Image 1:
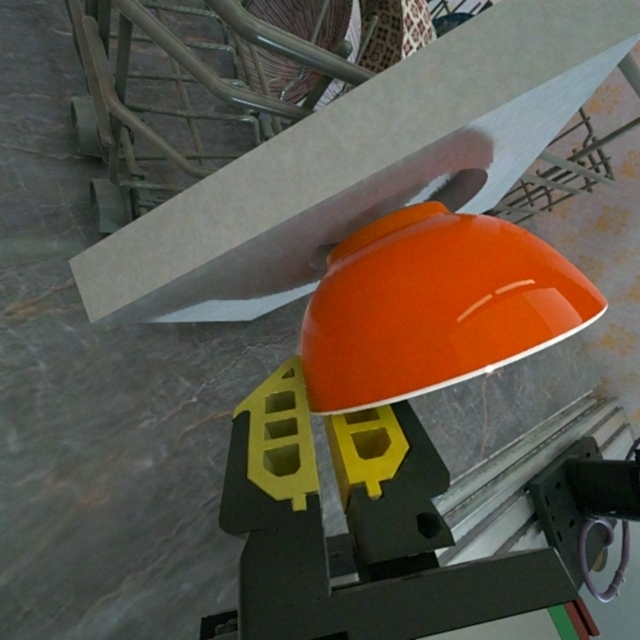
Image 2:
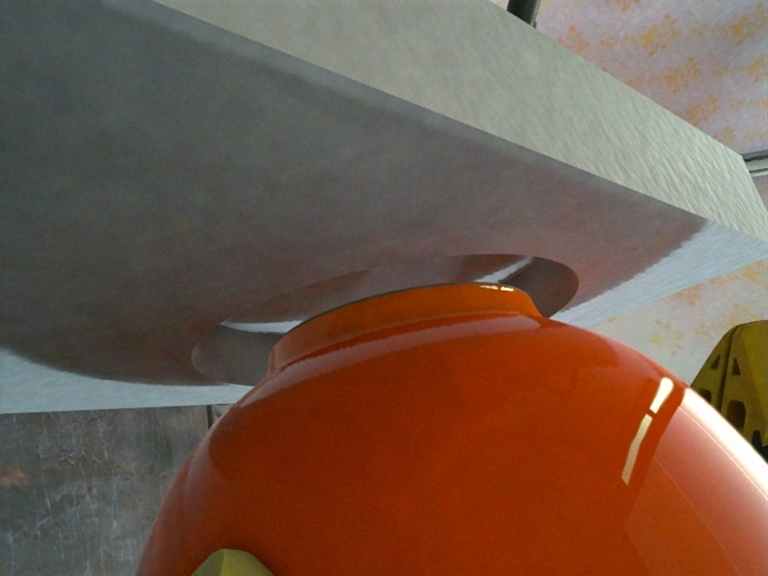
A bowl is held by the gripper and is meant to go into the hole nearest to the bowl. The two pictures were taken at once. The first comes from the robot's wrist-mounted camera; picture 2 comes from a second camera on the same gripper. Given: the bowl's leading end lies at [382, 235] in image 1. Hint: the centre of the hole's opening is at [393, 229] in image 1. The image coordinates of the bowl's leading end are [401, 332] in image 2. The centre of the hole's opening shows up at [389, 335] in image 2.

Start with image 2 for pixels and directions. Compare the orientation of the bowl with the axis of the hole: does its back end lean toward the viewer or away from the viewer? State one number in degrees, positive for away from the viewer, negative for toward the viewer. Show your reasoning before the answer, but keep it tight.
If it were straight, the bowl would be seen about 75° from end-on
It's seen about 74° from end-on
Its back end leans 75 - 74 = 1° toward the viewer, so its leading end points away from the viewer
Answer: -1
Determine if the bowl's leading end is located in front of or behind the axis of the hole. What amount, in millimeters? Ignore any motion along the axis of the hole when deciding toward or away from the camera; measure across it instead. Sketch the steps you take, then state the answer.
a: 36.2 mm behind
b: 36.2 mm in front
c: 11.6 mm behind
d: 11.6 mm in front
Image 2: leading end at [401, 332], hole at [389, 335]
Image 1: leading end at [382, 235], hole at [393, 229]
Let g be the gap along the axis, d the offset away from image 2's camera, and s the offset to the right in image 2
s ≈ 2.6 mm
In image 2 it looks -0.1 mm out along the axis: 0.97 g + 0.26 d = -0.1
In image 1 it looks -5.4 mm across the axis (right is positive): 0.64 d + 0.77 s = -5.4
Solving: g = 3.0 mm, d = -11.6 mm
Answer: d
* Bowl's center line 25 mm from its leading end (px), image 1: [404, 287]
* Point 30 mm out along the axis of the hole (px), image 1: [419, 287]
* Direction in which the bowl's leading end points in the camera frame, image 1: [-0.37, -0.92, 0.09]
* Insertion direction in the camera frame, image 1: [-0.38, -0.92, 0.08]
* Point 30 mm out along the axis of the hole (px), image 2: [417, 471]
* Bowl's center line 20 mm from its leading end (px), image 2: [422, 429]
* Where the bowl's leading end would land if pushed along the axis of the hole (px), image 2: [398, 318]
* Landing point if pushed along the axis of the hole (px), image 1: [379, 229]
